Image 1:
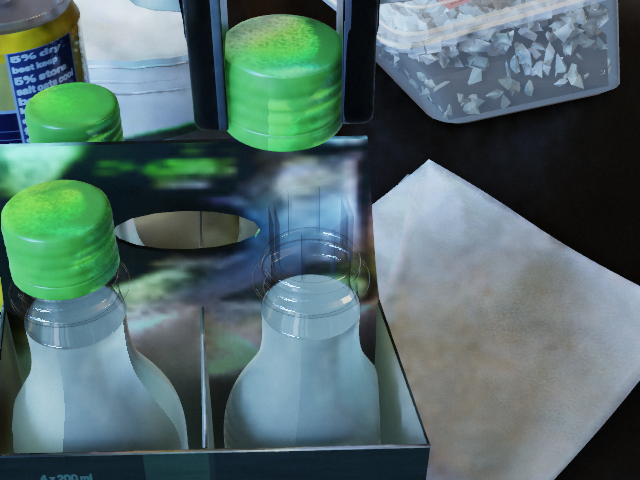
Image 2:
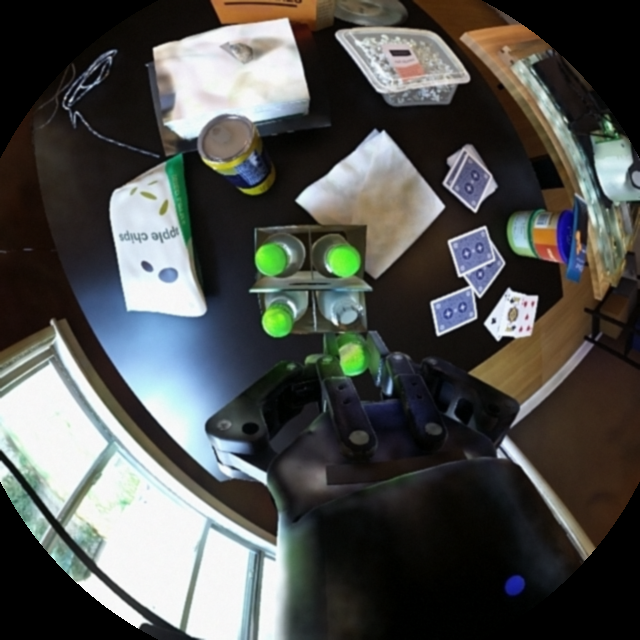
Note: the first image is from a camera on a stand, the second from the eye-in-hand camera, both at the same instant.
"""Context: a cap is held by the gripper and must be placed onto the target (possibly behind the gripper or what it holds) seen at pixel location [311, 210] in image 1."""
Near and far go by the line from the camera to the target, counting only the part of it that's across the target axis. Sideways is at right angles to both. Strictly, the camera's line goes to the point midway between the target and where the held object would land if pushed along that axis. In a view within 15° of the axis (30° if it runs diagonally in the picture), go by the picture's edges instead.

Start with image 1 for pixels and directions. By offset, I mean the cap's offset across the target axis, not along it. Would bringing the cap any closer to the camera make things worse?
Yes
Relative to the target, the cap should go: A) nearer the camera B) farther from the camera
B
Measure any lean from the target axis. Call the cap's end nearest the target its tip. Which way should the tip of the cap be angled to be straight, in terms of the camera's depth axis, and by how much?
Toward the camera, 3°
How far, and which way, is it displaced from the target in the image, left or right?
6.2 mm left
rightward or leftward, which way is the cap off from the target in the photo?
leftward
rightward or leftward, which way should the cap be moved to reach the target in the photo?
rightward
